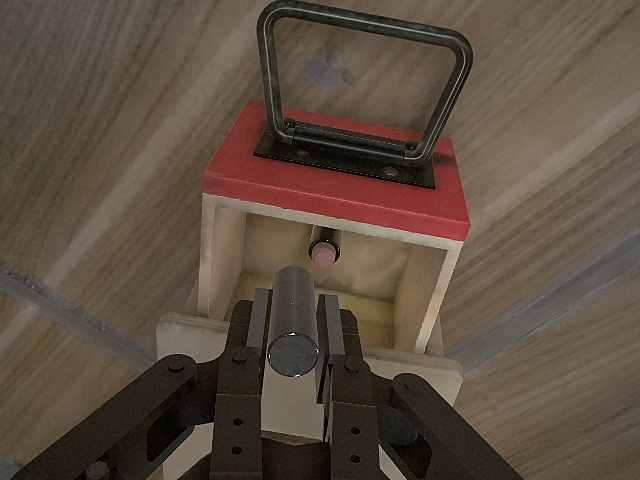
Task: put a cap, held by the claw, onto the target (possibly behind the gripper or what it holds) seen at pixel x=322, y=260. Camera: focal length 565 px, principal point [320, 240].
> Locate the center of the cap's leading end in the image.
[292, 284]
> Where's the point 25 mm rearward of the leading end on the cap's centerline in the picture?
[292, 312]
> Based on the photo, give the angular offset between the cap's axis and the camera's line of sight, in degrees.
26 degrees
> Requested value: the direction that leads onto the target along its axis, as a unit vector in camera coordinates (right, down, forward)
[0.10, -0.56, 0.82]
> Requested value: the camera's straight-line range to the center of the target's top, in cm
27.5 cm
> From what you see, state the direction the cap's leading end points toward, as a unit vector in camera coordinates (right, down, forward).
[-0.05, -0.36, 0.93]
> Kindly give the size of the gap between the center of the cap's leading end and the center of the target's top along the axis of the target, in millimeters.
28.2 mm
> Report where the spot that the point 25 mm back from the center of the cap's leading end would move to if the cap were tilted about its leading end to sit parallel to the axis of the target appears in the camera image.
[284, 323]
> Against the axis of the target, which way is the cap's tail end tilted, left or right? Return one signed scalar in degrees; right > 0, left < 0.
6
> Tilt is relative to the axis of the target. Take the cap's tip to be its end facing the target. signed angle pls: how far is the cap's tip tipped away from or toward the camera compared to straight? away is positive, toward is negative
+14°
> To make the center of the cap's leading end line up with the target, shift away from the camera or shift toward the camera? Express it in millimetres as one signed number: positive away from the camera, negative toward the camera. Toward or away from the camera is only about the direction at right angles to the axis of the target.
4.9
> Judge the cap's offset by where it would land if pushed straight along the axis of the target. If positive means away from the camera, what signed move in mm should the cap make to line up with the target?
+4.9 mm
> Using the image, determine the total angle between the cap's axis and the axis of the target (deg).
15 degrees
